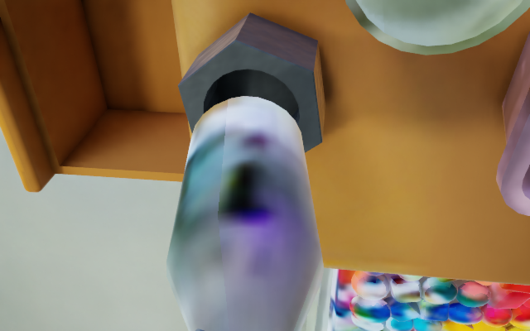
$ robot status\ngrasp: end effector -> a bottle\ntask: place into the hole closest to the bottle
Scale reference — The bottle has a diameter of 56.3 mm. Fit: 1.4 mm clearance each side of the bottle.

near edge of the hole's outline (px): [265, 72]
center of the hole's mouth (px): [250, 114]
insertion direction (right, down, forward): [0.14, -0.57, 0.81]
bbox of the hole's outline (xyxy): [203, 69, 299, 155]
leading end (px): [247, 140]
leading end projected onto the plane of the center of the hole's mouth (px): [260, 100]
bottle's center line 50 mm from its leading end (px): [246, 200]
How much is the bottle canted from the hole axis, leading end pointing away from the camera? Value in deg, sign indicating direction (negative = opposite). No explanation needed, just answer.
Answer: 3
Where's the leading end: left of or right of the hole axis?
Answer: right
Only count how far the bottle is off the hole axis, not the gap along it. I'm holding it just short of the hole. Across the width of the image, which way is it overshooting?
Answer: To the right.
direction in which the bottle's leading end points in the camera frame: [-0.02, -0.56, 0.83]
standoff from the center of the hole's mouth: 45 mm
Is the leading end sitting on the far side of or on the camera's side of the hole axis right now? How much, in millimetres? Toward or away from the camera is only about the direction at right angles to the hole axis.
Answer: camera's side, 11 mm
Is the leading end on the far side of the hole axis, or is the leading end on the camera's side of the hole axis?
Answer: camera's side
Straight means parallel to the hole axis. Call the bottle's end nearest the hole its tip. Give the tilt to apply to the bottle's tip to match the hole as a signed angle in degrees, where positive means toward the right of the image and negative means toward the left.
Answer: +9°
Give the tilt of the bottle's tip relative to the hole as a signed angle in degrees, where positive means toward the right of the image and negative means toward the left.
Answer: -9°
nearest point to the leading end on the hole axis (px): [237, 155]
